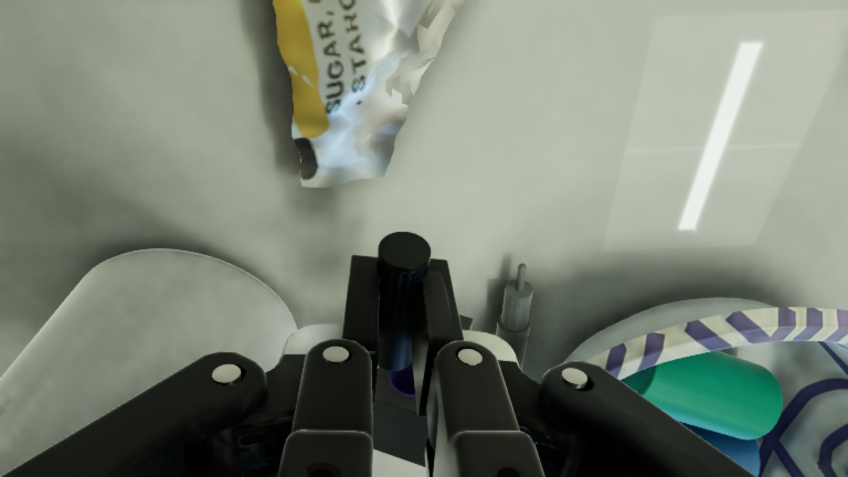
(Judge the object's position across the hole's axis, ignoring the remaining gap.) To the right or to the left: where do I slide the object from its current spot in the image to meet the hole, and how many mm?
To the right, 6.1 mm
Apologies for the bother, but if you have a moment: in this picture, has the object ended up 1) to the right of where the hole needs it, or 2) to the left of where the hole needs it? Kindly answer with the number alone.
2
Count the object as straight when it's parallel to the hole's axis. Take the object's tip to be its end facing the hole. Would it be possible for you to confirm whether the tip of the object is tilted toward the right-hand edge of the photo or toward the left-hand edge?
It is tilted toward the left-hand edge.
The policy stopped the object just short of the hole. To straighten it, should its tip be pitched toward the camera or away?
Its tip should be pitched toward the camera.
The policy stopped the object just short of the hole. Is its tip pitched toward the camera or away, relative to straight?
Its tip is pitched away from the camera.
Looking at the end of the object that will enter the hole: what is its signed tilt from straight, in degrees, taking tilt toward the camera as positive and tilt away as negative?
-4°
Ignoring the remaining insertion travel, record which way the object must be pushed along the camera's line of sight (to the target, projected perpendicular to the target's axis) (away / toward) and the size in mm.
Away, 4.1 mm
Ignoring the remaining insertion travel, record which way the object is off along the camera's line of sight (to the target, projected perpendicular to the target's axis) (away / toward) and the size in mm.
Toward, 4.1 mm
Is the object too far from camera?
No
